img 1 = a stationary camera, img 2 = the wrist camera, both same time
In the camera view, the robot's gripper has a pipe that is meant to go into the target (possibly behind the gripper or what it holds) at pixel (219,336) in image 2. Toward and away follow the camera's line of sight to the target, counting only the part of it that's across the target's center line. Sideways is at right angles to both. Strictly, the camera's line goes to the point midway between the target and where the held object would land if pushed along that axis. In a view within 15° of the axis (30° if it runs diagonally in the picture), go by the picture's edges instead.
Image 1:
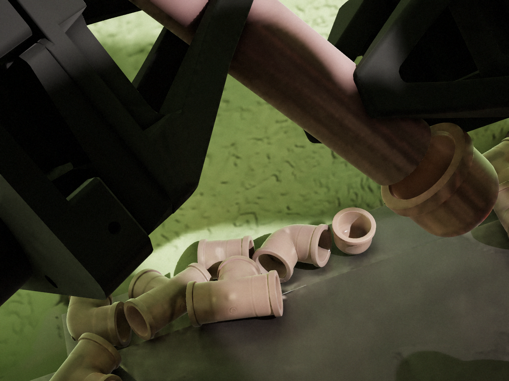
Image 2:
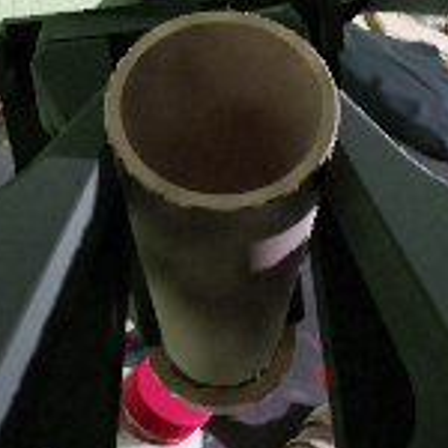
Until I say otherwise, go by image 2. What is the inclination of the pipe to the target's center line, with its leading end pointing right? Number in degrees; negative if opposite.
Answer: 0

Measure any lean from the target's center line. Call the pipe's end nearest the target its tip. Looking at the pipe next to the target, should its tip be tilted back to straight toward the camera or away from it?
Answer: Its tip should be tilted back toward the camera.

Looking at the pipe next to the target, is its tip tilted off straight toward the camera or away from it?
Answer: Its tip is tilted off away from the camera.

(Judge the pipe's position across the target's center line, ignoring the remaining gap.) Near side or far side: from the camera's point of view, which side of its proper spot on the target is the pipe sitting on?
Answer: Near side

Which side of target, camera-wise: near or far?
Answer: Near.
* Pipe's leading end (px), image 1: (400, 152)
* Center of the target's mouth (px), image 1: (420, 164)
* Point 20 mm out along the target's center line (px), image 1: (381, 130)
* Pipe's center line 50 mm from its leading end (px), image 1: (291, 67)
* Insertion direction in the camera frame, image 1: [0.74, 0.55, 0.39]
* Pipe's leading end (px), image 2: (221, 332)
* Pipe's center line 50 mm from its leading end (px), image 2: (221, 267)
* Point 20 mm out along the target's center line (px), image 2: (218, 311)
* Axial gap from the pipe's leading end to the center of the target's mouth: 9.9 mm
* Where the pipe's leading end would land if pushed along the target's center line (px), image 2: (221, 343)
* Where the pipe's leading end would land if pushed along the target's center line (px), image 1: (419, 169)

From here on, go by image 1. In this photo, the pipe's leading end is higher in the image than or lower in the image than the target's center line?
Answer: Lower

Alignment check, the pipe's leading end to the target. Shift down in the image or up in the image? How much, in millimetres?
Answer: Up, 1.3 mm
